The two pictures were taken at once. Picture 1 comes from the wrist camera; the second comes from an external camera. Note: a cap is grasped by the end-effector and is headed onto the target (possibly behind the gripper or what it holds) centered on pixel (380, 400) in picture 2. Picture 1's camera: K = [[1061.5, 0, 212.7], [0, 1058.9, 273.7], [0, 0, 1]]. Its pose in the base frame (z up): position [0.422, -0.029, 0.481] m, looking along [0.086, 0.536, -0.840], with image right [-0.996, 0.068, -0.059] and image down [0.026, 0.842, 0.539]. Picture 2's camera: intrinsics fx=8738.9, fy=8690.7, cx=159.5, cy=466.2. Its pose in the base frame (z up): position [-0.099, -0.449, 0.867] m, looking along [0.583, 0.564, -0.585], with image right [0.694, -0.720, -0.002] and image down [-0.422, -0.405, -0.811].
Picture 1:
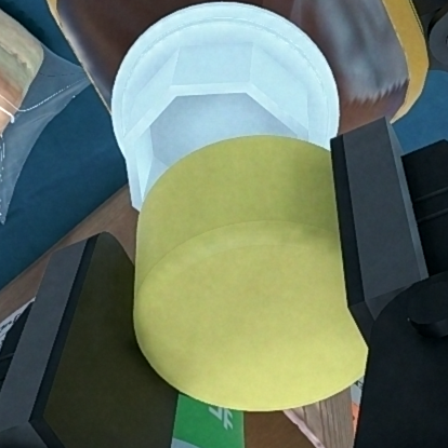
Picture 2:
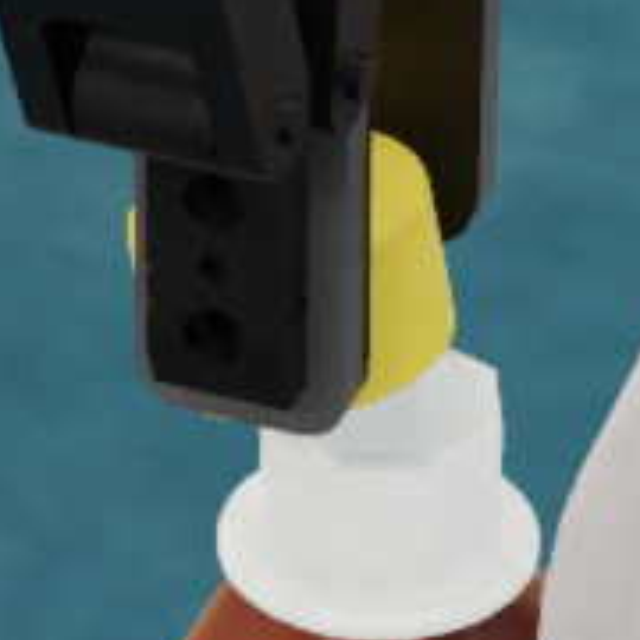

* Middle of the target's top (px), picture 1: (217, 169)
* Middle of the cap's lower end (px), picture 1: (258, 234)
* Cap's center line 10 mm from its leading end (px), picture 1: (262, 287)
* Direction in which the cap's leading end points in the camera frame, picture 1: [-0.01, -0.67, 0.74]
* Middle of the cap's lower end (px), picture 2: (303, 342)
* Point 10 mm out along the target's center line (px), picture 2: (381, 319)
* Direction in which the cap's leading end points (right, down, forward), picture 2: [0.16, 0.84, 0.51]
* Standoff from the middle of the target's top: 7.0 mm
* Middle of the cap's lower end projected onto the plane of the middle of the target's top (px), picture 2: (302, 399)
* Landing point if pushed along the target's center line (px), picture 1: (259, 207)
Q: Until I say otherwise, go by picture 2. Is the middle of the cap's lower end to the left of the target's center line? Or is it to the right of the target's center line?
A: Left
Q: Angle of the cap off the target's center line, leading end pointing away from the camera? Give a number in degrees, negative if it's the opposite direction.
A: -4
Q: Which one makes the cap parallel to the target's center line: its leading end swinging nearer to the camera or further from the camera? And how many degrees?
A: 4 deg further
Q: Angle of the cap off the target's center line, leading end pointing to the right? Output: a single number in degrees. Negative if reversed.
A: 9
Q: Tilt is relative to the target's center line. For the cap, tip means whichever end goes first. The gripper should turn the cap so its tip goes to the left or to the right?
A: So the tip goes to the left.
